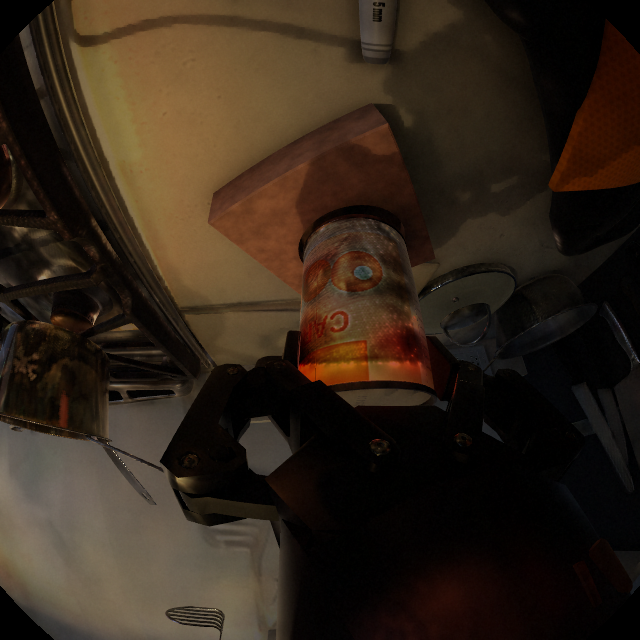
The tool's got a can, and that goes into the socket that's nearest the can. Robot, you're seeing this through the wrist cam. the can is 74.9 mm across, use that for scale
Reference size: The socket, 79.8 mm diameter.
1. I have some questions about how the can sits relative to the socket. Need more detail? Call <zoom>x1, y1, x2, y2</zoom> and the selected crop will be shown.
<zoom>160, 120, 470, 430</zoom>
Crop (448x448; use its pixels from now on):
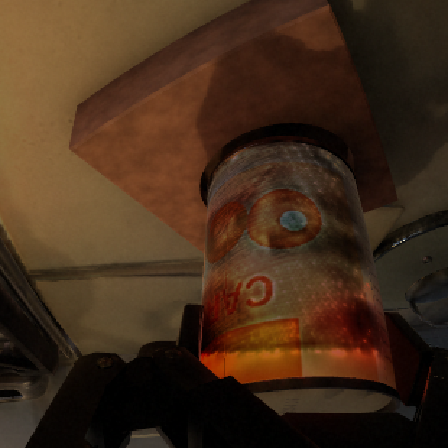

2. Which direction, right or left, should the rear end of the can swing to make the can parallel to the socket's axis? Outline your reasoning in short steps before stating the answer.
Leading end at [282, 194]
50 mm back along its center line: [289, 280]
If it were straight, that would be at [304, 283]
The difference has a component of 13.7 px left
At about 2.33 px/mm, that's 13.7 / 2.33 = 5.9 mm
Its rear end leans asin(5.9 / 50) = 7° that way, so its leading end points right
So: Right

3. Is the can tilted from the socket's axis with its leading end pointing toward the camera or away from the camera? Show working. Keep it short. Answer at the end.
Leading end at [282, 194]
50 mm back along its center line: [289, 280]
If it were straight, that would be at [304, 283]
The difference has a component of 5.4 px toward the camera
At about 1.04 px/mm, that's 5.4 / 1.04 = 5.2 mm
Its rear end leans asin(5.2 / 50) = 6° that way, so its leading end points away from the camera
So: Away
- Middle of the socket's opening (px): [278, 183]
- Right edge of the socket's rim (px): [354, 165]
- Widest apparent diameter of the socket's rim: 156 px
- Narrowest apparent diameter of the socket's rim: 102 px
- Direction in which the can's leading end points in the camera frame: [0.01, -0.85, 0.52]
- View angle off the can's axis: 46 degrees
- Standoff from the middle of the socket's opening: 8.1 mm
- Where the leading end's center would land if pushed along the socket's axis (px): [279, 182]
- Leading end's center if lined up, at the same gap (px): [282, 195]
